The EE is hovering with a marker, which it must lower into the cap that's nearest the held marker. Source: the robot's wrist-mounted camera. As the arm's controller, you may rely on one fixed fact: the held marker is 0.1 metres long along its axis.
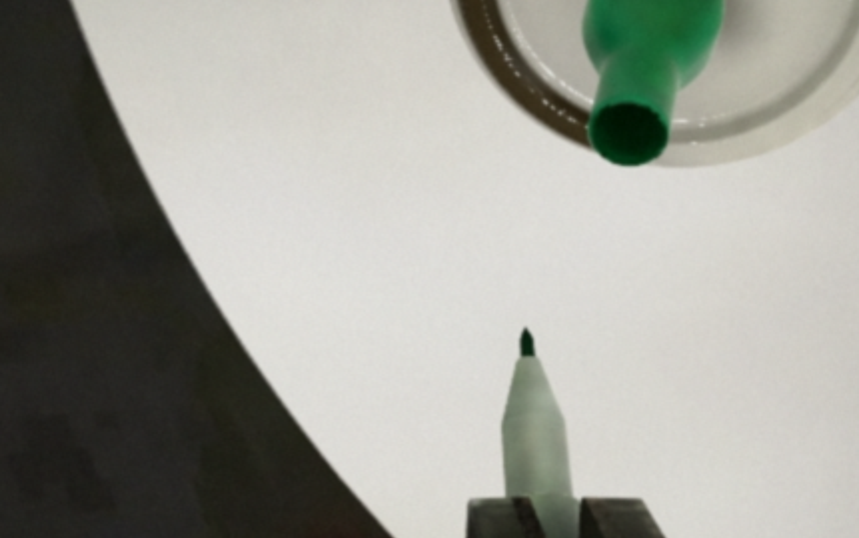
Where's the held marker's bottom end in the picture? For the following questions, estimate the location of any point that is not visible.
(525, 325)
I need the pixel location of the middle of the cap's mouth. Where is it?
(628, 133)
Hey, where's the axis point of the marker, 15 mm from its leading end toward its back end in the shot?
(534, 431)
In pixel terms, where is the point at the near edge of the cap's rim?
(635, 103)
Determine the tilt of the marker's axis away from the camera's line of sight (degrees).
65
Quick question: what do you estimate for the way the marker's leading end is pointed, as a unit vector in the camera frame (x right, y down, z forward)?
[-0.02, -0.89, 0.45]
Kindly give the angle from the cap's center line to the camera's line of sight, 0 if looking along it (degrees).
33
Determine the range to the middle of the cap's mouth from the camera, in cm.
19.2 cm
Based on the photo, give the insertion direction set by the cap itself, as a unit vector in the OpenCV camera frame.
[0.26, -0.61, 0.75]
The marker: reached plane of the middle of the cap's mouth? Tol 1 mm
No
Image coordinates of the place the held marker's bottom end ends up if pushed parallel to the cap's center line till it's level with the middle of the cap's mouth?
(546, 244)
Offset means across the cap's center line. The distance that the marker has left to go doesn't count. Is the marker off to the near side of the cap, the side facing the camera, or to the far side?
far
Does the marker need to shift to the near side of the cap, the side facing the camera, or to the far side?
near
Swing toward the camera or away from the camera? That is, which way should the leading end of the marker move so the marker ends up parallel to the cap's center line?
Away
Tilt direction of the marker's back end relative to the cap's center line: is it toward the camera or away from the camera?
Away
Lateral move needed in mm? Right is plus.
7.3 mm
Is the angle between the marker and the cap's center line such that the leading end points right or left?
Left
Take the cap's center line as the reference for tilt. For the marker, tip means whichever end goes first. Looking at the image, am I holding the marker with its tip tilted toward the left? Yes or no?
Yes
